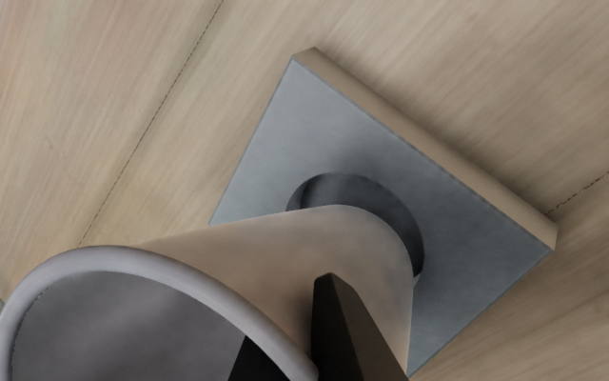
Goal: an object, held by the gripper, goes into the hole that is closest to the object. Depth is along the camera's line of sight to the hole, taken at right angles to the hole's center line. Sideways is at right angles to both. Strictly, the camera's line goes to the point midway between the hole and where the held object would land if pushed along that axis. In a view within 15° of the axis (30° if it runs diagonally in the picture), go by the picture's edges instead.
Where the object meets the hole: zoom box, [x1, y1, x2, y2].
[170, 51, 500, 381]
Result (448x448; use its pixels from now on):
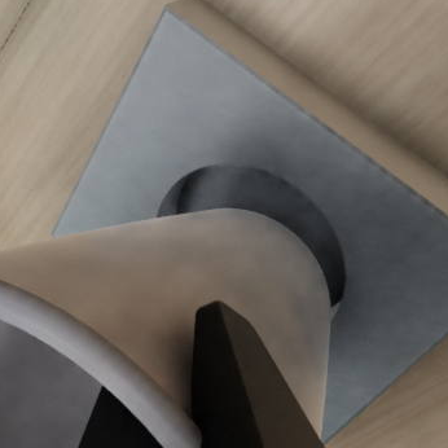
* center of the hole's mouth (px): (244, 259)
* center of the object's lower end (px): (240, 295)
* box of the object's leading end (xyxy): [158, 207, 331, 380]
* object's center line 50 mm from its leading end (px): (167, 373)
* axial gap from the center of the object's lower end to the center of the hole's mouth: 7 mm
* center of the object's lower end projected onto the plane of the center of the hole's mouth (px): (249, 284)
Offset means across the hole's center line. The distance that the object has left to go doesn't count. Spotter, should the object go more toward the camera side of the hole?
Yes
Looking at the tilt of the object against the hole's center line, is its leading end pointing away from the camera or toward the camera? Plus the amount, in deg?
away, 9 deg
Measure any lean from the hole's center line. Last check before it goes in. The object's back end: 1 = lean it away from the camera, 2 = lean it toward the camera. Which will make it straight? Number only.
1
